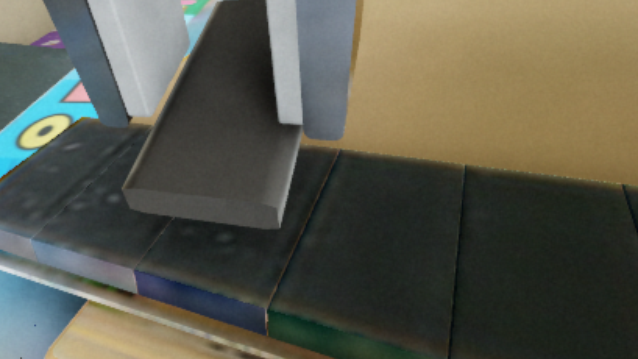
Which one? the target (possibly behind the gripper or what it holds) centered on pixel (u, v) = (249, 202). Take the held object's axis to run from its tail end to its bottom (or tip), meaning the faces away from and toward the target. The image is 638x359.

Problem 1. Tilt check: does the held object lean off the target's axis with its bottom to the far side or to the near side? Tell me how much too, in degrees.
14 degrees to the far side
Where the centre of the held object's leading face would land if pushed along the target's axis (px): [251, 202]
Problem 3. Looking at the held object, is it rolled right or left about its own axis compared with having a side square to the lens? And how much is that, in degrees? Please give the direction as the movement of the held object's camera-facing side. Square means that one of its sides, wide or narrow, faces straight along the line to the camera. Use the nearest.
20 degrees left
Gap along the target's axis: 17.3 mm
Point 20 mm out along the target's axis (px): [240, 86]
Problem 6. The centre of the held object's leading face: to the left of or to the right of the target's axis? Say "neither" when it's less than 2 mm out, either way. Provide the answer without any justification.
neither
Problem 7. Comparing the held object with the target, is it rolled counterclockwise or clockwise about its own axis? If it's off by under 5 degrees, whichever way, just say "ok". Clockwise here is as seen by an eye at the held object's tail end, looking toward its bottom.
Counterclockwise
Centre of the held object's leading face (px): [243, 103]
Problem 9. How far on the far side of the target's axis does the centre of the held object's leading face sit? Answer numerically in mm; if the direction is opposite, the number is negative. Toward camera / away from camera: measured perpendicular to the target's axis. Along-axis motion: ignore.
-0.1
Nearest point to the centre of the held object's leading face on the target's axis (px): [241, 103]
